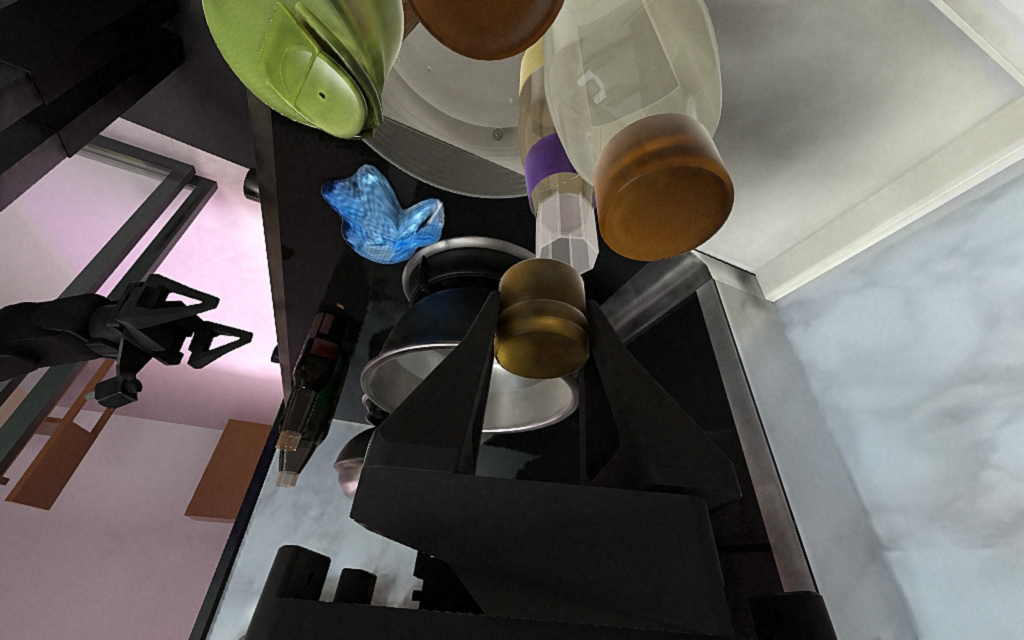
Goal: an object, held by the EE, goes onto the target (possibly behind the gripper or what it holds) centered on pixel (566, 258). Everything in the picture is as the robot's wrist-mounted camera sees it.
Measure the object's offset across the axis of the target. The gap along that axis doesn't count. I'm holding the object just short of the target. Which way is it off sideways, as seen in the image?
Left.

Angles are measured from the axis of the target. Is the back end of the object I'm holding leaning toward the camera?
Yes.

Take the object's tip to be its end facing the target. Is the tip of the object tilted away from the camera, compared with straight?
Yes

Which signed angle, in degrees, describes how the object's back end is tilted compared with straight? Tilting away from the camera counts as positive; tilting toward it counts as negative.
-3.2°

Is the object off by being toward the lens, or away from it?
Toward the lens, 6.9 mm.

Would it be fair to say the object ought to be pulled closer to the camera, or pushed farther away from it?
pushed
